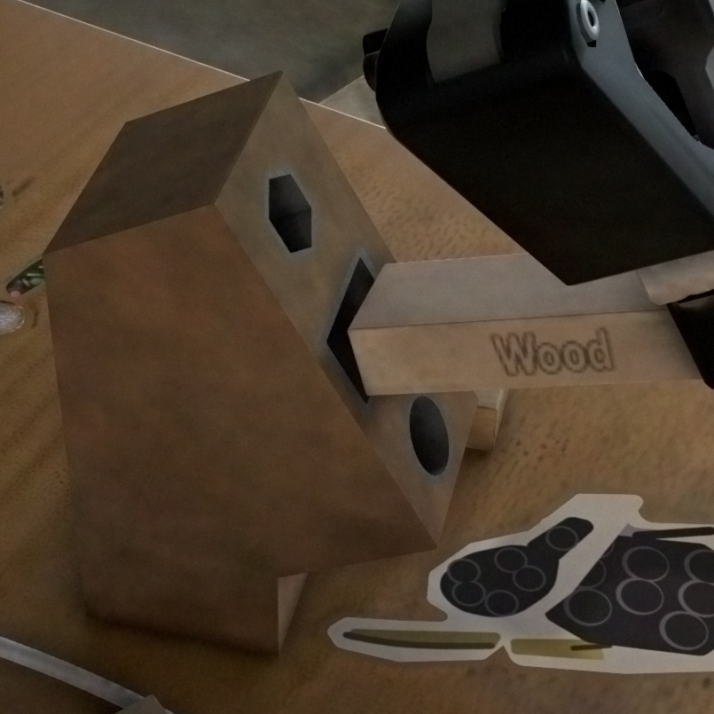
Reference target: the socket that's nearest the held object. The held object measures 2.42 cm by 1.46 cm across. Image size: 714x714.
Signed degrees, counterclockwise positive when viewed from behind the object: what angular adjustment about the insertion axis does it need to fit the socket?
+8.0

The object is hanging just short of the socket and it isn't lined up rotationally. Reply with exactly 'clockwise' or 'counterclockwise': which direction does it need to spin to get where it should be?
counterclockwise

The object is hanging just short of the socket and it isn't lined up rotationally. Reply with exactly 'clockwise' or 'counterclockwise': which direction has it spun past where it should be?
clockwise

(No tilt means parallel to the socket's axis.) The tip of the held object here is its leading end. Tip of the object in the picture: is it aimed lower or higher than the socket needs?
higher

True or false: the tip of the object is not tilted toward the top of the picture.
False

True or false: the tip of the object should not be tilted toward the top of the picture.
True

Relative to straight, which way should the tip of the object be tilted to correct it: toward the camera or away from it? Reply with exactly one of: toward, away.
away
